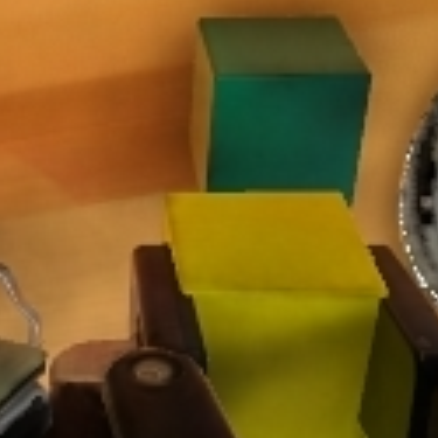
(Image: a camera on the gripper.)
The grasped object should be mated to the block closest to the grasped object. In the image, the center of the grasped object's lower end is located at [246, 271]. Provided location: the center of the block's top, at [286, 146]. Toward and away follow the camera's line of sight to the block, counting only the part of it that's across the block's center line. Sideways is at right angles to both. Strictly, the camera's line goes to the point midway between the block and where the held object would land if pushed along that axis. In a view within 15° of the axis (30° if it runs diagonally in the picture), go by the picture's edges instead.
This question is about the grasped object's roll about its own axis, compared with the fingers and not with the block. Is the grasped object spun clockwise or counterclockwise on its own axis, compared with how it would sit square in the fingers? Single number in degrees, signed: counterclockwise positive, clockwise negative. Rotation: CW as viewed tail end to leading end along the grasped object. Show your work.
Across its leading end, its midline runs from [160, 272] to [331, 270]
Square in the fingers, that would run from [160, 271] to [331, 271]
So it's rolled about 1° counterclockwise
Answer: 1
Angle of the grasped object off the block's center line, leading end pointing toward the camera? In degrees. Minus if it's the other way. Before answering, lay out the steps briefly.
If it were straight, the grasped object would be seen about 36° from end-on
It's seen about 35° from end-on
Its tail end leans 36 - 35 = 1° toward the camera, so its leading end points away from the camera
Answer: -1
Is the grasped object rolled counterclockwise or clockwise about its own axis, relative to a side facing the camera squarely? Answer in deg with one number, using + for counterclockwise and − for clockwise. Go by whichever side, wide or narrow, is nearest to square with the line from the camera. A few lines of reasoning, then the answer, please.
Across its leading end, its midline runs from [160, 272] to [331, 270]
Square to the camera, that would run from [163, 292] to [330, 249]
So it's rolled about 17° clockwise
Answer: -17
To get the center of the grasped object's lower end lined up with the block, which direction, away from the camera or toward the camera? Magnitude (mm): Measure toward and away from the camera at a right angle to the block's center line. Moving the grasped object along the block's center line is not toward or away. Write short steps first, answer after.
Leading end at [246, 271], block at [286, 146]
Gap along the axis ≈ 31.5 mm
Pushed straight on, it lands at [221, 177]
Its miss has a component of 10.3 px away from the camera
Scale that way ≈ 4.52 px/mm
Offset = 10.3 / 4.52 = 2.3 mm
Answer: Toward, 2.3 mm
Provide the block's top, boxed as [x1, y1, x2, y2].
[203, 72, 375, 214]
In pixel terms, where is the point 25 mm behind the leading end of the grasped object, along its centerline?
[271, 365]
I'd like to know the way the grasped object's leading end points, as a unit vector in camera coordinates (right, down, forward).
[-0.01, -0.49, 0.87]
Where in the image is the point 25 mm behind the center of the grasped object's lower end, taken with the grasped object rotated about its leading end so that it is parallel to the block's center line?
[271, 368]
